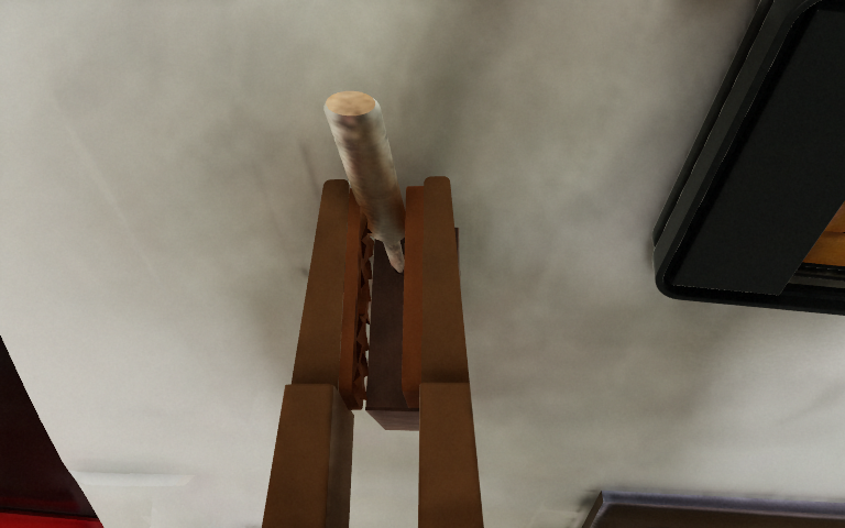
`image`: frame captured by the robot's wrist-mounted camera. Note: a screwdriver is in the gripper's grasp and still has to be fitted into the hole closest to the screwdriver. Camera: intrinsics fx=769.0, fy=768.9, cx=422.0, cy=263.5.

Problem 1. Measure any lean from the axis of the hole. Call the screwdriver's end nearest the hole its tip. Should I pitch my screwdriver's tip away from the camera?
Yes.

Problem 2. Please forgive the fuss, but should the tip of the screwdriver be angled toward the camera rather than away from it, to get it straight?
No

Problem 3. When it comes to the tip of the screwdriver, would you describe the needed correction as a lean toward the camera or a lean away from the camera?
Away

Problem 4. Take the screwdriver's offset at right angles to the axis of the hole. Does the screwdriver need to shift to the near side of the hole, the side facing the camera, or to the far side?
far

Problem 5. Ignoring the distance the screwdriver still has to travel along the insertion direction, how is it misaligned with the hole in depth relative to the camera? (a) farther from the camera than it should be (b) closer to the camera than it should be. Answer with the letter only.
b

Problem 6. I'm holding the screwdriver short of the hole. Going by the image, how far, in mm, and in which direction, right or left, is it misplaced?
2 mm, left

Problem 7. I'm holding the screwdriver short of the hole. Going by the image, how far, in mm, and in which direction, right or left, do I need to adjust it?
2 mm, right

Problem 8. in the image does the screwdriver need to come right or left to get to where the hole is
right
